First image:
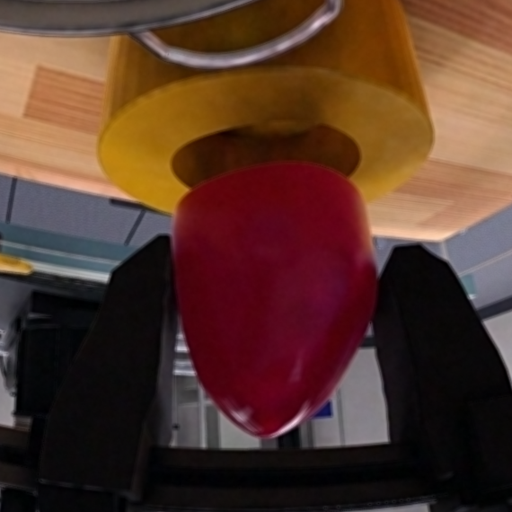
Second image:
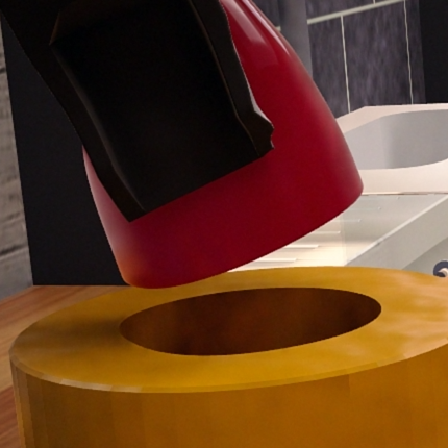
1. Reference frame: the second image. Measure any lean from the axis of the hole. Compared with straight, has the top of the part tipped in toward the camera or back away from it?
It has tipped 2 degrees in toward the camera.
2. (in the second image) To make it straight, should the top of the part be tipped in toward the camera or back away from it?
It should be tipped 2 degrees back away from the camera.
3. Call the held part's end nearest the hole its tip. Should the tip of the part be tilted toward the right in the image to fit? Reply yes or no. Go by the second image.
no
